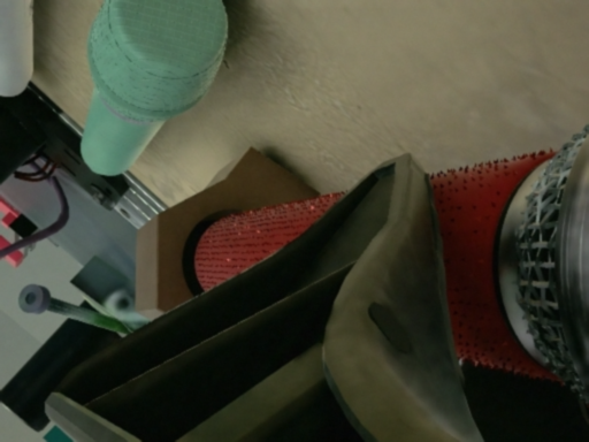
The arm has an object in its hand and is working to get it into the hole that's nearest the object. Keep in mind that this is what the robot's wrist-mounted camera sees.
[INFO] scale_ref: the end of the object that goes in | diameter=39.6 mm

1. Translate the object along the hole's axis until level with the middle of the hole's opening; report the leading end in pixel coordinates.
(237, 261)
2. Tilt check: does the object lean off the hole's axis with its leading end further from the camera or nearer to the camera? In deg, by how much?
Further, 1°
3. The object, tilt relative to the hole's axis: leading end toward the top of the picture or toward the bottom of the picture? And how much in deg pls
Up, 5°
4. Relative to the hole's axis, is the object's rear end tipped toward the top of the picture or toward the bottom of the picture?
Down
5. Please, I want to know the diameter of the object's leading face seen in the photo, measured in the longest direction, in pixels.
91 px
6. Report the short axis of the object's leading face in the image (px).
87 px
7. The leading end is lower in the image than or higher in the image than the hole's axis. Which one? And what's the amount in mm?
Higher, 0.1 mm
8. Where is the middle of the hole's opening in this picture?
(235, 262)
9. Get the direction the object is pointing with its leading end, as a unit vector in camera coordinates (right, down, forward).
[-0.38, 0.05, 0.92]
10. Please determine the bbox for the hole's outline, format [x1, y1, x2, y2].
[182, 209, 285, 316]
